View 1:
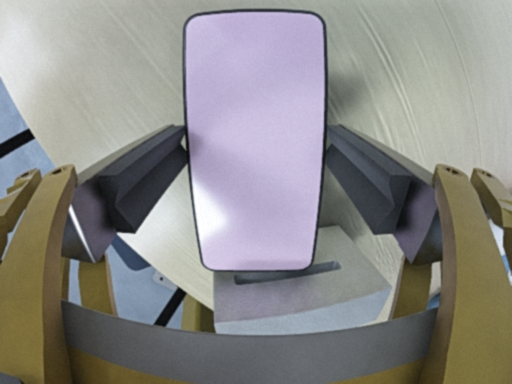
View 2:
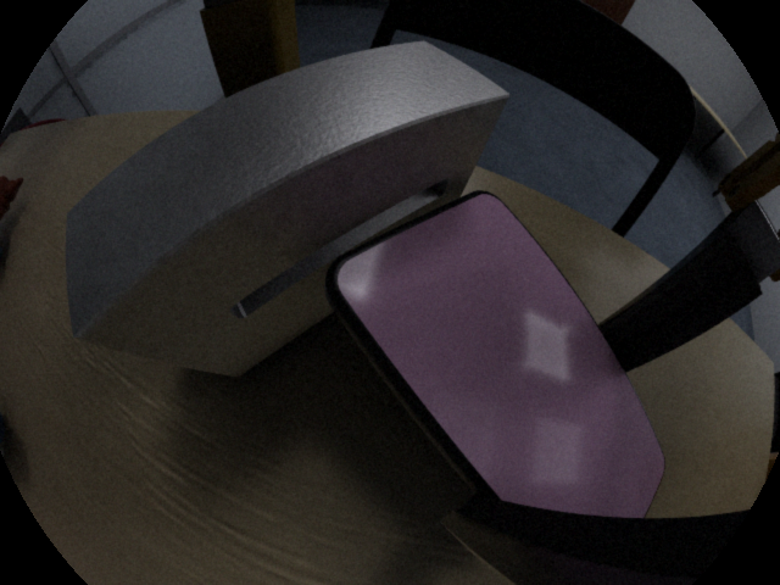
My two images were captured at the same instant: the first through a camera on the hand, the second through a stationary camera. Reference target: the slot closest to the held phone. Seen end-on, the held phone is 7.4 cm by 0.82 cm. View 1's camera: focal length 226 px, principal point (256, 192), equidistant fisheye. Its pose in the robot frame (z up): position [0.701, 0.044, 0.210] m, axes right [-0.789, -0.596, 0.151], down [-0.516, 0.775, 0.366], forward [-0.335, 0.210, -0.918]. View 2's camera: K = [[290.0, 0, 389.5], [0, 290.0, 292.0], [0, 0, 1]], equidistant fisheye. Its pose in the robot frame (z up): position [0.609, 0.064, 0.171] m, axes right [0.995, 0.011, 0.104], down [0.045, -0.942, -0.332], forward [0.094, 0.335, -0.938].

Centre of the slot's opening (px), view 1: (290, 273)
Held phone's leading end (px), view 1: (257, 269)
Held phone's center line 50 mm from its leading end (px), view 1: (256, 200)
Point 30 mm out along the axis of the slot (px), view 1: (293, 236)
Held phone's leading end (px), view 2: (416, 221)
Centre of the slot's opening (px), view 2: (350, 240)
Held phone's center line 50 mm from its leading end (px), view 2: (517, 349)
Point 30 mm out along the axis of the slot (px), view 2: (416, 325)
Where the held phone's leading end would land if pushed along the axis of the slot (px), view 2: (408, 212)
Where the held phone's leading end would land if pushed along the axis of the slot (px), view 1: (257, 273)
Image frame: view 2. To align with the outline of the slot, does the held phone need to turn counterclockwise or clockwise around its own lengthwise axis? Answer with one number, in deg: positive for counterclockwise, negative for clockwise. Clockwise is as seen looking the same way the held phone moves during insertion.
+9
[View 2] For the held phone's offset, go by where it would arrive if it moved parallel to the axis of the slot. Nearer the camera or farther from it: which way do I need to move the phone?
Nearer the camera.
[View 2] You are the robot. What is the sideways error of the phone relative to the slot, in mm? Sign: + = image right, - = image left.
+18.6 mm
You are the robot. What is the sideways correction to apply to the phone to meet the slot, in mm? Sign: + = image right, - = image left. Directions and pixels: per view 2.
-18.6 mm
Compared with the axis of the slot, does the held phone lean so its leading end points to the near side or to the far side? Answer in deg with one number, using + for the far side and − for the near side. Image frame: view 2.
-1
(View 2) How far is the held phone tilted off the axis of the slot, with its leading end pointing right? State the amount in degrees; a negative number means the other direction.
+1
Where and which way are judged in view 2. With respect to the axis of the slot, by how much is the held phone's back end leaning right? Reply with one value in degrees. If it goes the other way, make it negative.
-1
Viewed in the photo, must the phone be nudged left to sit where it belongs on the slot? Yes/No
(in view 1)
No
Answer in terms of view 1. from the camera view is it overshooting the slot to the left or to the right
to the left
